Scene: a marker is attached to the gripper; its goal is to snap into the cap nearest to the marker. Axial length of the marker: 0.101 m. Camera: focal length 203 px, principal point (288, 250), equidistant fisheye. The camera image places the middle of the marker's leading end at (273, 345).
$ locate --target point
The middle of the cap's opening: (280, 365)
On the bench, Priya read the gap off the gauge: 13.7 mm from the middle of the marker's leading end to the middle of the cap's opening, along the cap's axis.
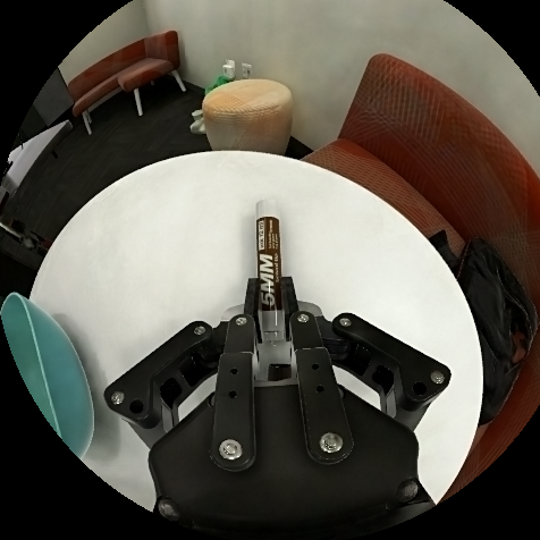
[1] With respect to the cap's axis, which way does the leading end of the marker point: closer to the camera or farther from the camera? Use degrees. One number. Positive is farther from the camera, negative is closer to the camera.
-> 3
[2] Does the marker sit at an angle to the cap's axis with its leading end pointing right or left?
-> right
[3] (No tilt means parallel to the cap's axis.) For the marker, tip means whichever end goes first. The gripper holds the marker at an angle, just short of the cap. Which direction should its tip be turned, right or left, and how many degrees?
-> Left, 6 degrees
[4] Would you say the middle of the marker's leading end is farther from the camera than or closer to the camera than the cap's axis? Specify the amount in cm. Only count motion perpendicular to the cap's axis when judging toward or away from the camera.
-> Can't tell exactly from this view: somewhere between 1.1 cm closer and 0.8 cm farther. I'd look again from closer, or from another side.
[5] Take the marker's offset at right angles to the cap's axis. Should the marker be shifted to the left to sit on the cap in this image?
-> No
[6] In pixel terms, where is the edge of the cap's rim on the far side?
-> (280, 363)
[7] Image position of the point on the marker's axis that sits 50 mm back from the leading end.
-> (269, 270)
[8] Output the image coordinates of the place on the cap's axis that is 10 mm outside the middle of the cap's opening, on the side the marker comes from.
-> (280, 350)
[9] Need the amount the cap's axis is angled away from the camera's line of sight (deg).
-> 80°
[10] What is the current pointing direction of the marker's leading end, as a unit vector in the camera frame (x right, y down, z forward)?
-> [0.07, 0.94, -0.33]
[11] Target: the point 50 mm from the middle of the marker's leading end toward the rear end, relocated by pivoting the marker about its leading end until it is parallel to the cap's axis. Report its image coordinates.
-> (277, 271)
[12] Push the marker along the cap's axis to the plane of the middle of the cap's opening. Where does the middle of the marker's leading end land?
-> (273, 365)
